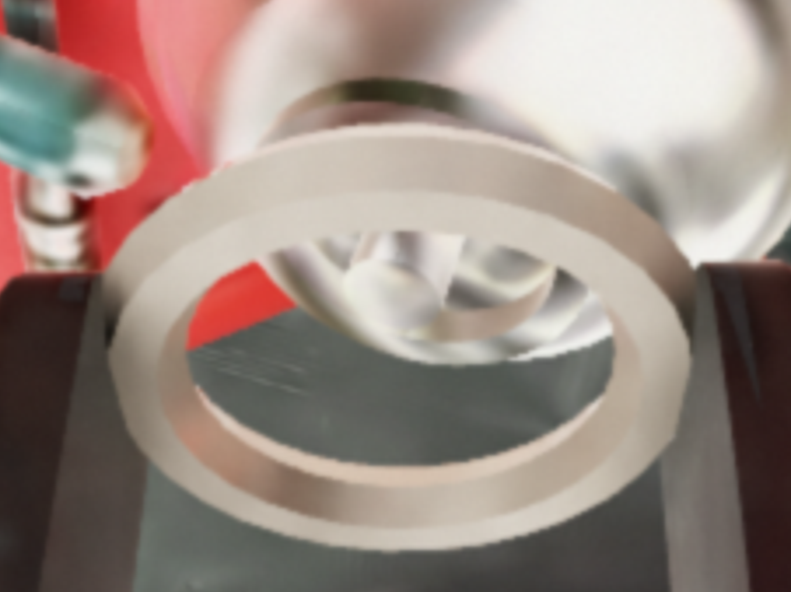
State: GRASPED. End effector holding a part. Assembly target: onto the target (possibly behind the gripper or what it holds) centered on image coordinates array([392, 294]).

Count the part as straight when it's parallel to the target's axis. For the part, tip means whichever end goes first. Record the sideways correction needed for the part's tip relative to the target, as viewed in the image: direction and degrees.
Right, 15°
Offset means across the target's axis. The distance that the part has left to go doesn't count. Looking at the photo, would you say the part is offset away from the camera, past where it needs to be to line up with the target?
No
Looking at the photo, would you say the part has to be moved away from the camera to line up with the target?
Yes
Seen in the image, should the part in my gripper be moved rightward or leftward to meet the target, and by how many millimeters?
Leftward, 2 mm
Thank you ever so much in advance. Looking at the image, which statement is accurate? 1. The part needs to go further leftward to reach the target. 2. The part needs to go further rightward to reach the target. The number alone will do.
1
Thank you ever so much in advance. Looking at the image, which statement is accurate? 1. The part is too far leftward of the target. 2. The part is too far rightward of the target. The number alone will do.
2
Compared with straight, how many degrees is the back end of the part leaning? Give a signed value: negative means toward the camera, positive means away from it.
-4°
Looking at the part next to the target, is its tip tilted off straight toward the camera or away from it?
Its tip is tilted off away from the camera.
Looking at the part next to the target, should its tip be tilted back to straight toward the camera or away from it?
Its tip should be tilted back toward the camera.
